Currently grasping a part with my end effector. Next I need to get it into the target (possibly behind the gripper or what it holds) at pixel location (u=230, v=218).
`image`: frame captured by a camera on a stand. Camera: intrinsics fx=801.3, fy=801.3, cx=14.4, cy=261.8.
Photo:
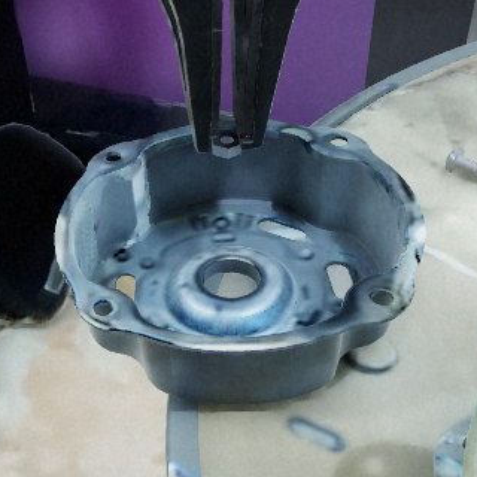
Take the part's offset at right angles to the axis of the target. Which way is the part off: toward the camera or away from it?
Away from the camera, 26.5 mm.
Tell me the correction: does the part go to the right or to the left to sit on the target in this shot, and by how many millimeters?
To the right, 1.1 millimeters
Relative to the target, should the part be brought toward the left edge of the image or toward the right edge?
It should be brought toward the right edge.
